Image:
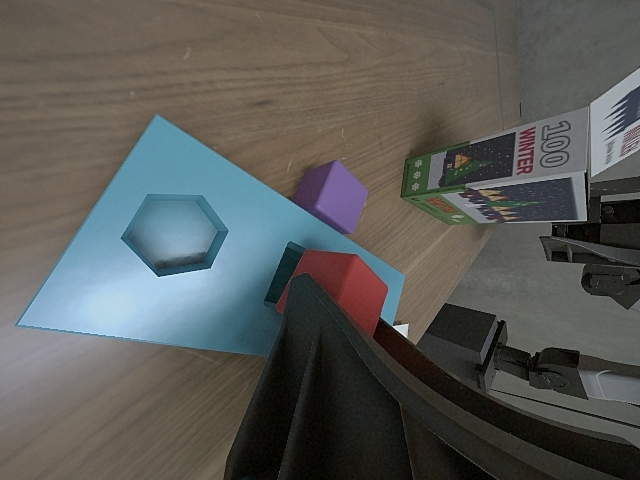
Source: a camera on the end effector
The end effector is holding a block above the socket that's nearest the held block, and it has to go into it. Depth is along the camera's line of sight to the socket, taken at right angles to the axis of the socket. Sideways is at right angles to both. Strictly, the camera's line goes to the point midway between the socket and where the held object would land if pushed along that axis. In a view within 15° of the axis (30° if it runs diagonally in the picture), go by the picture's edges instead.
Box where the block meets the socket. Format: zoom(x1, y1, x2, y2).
zoom(210, 210, 380, 380)
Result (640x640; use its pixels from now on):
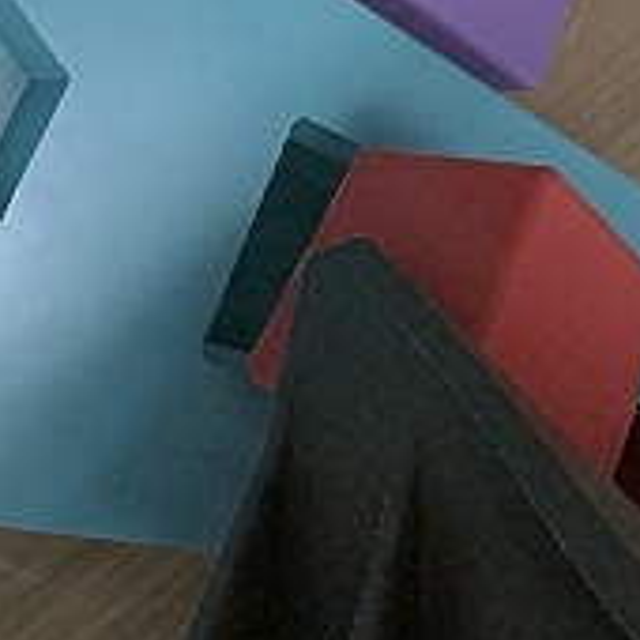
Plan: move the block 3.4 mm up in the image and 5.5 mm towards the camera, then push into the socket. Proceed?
Not yet. Swing the block's back end 6 degrees towards the camera, pivoting on its leading end. Turn it 9 degrees counterclockwise, as seen from its back end. Then make that move, and push it straight in.
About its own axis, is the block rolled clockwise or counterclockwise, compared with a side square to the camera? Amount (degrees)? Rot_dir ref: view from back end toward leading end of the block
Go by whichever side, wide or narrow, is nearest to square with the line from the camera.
Clockwise, 12 degrees
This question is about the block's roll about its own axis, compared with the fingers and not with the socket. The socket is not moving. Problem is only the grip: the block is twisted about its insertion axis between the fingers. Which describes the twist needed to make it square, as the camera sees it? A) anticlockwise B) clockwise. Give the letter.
A
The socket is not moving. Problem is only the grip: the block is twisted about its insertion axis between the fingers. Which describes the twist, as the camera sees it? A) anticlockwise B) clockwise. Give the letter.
B
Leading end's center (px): (379, 302)
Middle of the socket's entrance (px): (347, 270)
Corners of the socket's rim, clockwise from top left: (297, 112), (467, 200), (393, 413), (195, 359)
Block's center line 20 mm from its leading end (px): (463, 329)
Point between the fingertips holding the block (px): (428, 286)
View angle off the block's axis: 44 degrees
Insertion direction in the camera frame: [-0.61, -0.03, 0.79]
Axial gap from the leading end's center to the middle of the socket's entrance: 4.5 mm
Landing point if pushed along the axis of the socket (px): (365, 297)
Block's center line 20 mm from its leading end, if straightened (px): (454, 329)
